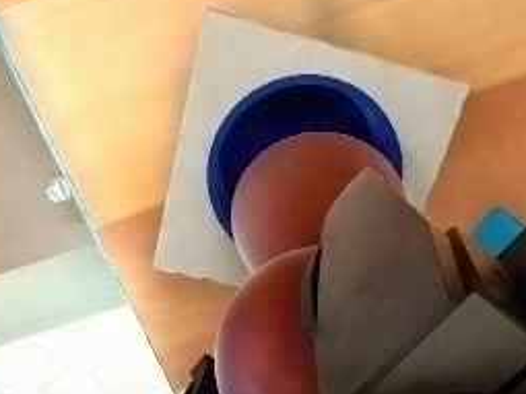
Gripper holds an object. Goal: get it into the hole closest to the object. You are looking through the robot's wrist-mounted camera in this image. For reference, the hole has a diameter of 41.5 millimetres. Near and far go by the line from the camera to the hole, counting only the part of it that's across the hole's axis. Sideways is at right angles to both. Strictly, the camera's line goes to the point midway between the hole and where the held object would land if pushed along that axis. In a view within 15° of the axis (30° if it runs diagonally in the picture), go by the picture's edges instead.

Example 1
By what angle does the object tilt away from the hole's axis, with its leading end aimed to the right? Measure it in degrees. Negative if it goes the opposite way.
7

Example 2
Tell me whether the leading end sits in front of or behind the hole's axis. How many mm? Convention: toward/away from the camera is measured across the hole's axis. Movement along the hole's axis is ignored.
behind, 7.1 mm

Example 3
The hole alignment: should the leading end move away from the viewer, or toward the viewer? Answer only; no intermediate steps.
toward

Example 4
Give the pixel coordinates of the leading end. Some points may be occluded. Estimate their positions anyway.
(318, 218)

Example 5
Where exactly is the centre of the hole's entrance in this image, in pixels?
(305, 178)

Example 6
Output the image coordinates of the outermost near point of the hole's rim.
(269, 92)

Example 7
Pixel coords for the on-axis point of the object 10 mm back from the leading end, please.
(319, 235)

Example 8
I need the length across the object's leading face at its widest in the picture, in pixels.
175 px

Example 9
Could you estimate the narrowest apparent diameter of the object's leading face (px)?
164 px

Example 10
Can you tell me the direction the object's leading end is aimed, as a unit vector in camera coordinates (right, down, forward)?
[0.06, -0.48, 0.88]

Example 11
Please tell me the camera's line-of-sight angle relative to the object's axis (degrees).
21°

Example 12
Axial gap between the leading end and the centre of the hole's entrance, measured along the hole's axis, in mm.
Hard to tell when looking along the axis: roughly 2 to 18 mm. A look from the side would settle it.

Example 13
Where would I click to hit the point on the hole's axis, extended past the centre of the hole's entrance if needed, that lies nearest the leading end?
(309, 188)

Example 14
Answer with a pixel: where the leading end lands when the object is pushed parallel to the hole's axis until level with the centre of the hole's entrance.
(313, 206)

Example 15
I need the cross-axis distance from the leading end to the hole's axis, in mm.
7.1 mm
